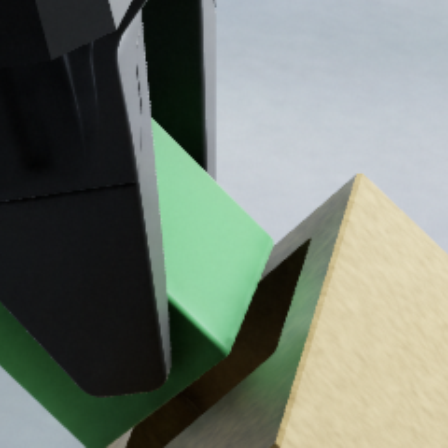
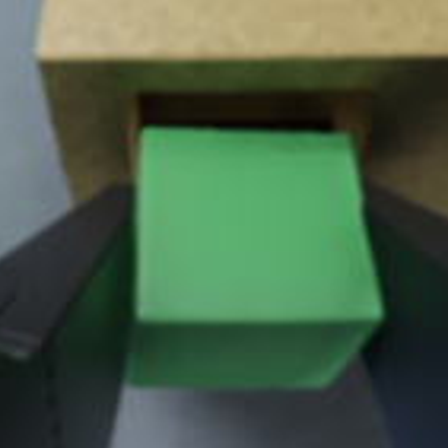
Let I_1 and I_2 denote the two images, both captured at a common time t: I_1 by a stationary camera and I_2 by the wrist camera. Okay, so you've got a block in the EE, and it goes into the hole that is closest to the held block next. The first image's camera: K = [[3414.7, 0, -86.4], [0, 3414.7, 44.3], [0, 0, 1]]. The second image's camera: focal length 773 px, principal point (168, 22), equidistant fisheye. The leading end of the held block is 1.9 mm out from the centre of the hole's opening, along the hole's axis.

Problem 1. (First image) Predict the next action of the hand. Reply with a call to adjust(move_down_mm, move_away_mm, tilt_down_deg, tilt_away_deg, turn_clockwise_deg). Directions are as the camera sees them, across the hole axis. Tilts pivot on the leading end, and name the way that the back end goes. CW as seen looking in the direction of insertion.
adjust(-1.0, -2.5, 1, 1, -6)
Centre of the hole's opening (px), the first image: (211, 362)
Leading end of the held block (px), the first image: (193, 355)
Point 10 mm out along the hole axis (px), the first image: (156, 310)
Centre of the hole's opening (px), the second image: (247, 155)
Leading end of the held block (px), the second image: (234, 174)
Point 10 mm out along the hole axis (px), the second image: (251, 214)
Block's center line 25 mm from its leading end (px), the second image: (244, 331)
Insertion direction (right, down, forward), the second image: [0.01, -0.73, 0.69]
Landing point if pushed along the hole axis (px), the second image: (234, 163)
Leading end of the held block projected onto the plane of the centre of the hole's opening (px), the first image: (203, 365)
